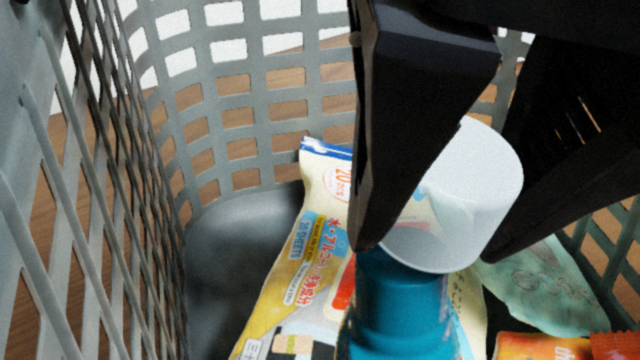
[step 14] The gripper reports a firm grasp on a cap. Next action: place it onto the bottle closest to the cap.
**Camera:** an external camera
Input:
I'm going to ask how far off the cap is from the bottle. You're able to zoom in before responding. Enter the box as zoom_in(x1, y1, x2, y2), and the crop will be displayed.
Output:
zoom_in(280, 70, 540, 330)
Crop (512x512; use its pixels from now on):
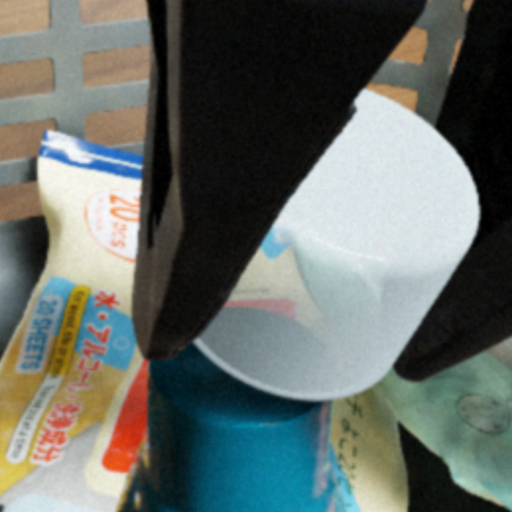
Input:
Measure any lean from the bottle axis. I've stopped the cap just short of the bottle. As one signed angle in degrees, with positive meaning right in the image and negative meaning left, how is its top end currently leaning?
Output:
16°
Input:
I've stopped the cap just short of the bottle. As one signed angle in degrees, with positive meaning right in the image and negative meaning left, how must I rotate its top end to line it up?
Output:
-16°
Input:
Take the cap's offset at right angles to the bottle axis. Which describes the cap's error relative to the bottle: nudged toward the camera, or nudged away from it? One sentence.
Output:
It's nudged away from the camera.
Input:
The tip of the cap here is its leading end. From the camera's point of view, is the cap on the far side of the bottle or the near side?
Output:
The far side
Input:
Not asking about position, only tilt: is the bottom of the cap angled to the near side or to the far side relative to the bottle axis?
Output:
Far side
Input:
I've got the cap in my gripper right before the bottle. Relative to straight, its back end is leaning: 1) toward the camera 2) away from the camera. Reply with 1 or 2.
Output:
1
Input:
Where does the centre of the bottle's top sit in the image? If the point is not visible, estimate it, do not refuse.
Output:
[241, 358]
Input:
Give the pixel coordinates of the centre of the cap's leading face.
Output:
[282, 304]
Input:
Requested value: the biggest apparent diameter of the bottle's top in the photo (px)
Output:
186
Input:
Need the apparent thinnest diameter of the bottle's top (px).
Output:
119
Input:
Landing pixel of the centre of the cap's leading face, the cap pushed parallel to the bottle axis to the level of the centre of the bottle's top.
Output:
[278, 356]
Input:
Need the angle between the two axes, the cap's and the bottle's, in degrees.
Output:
18
